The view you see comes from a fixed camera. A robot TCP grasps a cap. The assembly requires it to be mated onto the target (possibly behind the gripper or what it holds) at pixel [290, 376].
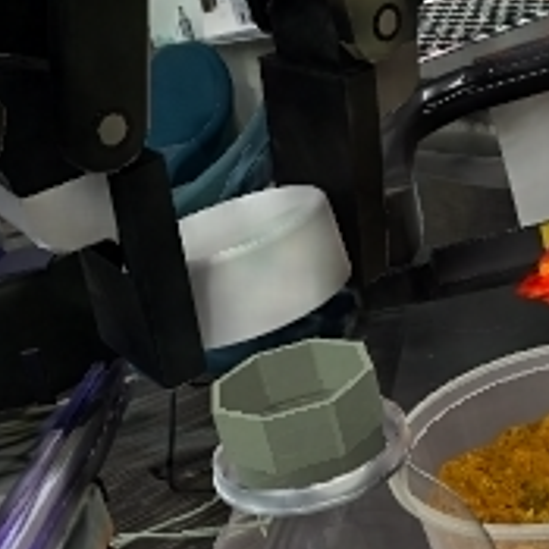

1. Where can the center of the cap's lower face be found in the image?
(249, 301)

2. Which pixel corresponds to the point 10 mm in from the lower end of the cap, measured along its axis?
(228, 246)

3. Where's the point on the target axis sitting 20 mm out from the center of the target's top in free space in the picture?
(260, 268)

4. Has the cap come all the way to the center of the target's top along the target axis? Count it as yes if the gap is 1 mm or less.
no

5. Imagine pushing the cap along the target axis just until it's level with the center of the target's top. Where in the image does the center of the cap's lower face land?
(272, 384)

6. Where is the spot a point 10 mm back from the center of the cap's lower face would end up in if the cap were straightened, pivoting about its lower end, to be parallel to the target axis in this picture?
(232, 245)

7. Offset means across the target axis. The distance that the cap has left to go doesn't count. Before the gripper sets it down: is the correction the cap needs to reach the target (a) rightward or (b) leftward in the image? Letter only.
a

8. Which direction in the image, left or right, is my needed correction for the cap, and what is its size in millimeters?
Right, 3.2 mm

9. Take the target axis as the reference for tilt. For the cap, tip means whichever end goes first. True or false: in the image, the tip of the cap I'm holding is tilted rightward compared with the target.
True

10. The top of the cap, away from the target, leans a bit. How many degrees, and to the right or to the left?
4° to the left

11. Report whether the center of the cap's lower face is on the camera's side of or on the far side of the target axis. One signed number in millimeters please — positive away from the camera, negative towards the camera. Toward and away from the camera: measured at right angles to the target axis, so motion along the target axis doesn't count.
-1.2
